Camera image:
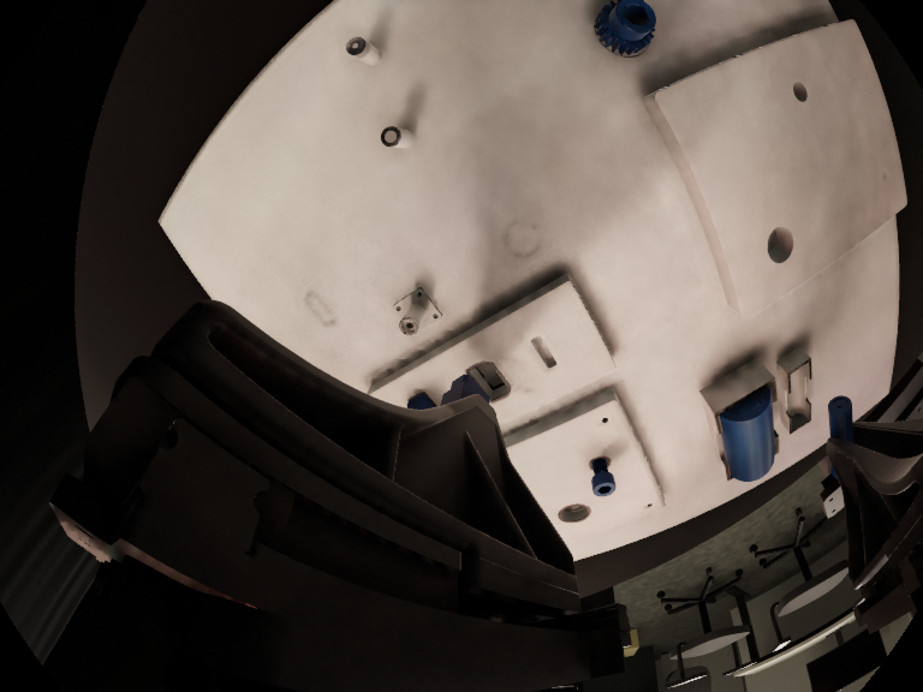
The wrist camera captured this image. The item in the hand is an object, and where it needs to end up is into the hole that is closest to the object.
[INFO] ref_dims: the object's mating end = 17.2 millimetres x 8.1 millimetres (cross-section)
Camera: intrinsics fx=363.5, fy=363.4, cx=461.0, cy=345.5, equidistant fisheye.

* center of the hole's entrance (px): [490, 381]
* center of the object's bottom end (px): [472, 390]
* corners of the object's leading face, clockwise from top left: [452, 381], [466, 372], [491, 399], [477, 407]
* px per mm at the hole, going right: 2.1
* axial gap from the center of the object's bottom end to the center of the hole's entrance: 13.7 mm
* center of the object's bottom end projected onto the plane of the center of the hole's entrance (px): [474, 373]
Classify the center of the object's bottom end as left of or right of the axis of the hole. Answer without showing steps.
left
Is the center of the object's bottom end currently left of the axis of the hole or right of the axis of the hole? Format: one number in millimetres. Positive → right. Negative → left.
-7.5
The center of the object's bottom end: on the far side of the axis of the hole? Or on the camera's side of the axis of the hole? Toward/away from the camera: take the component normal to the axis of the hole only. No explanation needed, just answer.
camera's side
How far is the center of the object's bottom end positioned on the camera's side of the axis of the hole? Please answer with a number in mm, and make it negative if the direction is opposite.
+3.6
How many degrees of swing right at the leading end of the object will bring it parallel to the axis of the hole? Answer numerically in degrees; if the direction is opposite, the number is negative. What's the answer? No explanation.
0
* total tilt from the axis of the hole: 1 degree
